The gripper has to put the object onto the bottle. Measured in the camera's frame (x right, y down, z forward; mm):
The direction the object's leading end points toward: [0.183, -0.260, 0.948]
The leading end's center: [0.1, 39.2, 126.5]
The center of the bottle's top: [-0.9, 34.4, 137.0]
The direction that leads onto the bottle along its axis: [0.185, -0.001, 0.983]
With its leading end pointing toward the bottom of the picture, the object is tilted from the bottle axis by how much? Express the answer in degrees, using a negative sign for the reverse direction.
-15
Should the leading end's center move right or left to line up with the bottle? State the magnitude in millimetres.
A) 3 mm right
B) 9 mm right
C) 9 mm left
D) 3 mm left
D
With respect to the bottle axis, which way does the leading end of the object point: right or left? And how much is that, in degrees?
0 deg
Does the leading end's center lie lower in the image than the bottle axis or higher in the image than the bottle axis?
lower
